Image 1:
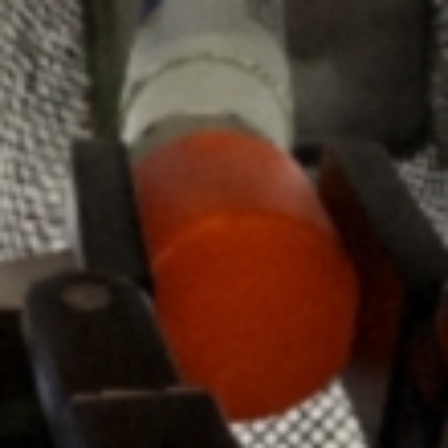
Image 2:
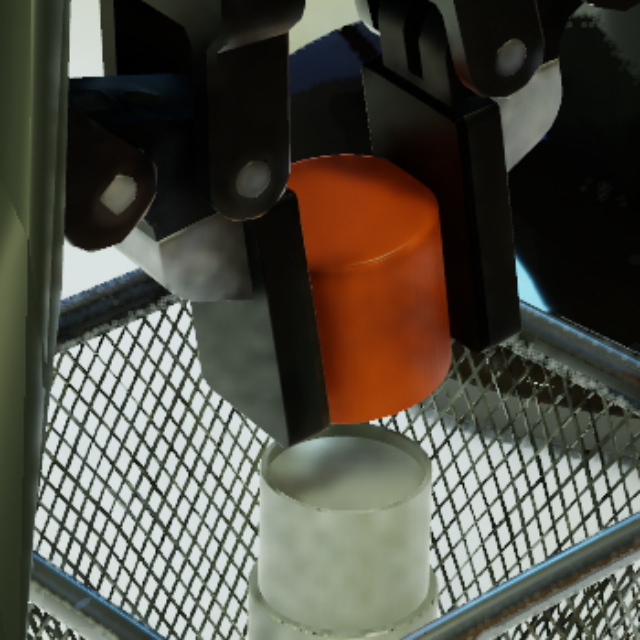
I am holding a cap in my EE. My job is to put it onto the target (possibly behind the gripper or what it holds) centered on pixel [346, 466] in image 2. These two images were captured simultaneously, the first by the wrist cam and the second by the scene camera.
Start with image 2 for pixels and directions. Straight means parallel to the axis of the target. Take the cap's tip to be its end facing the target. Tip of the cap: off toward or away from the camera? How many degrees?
Away, 7.1°
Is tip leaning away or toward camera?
away
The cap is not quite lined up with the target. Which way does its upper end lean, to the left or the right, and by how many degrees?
To the left, 5.9°
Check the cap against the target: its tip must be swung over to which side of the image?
Left
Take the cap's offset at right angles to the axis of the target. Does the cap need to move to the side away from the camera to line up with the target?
Yes
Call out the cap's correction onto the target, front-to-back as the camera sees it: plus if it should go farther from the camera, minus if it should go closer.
+2.9 mm
